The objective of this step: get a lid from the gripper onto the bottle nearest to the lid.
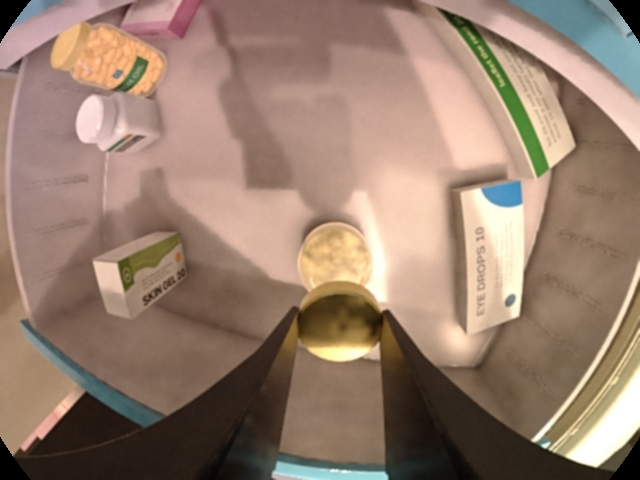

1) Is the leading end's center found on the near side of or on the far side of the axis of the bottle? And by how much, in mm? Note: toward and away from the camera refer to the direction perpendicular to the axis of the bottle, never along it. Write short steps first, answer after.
Leading end at (339, 317), bottle at (335, 282)
Gap along the axis ≈ 28.2 mm
Pushed straight on, it lands at (339, 290)
Its miss has a component of 8.0 px to the far side
Scale that way ≈ 1.66 px/mm
Offset = 8.0 / 1.66 = 4.8 mm
Answer: far side, 4.8 mm
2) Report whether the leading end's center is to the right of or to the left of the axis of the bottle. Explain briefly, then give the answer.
Leading end at (339, 317), bottle at (335, 282)
Gap along the axis ≈ 28.2 mm
Pushed straight on, it lands at (339, 290)
Its miss has a component of 3.8 px right
Scale that way ≈ 1.84 px/mm
Offset = 3.8 / 1.84 = 2.1 mm
Answer: right
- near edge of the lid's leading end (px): (339, 280)
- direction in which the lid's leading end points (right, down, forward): [0.07, -0.28, 0.96]
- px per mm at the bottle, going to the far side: 1.7
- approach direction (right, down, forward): [0.06, -0.26, 0.96]
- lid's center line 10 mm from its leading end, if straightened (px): (340, 329)
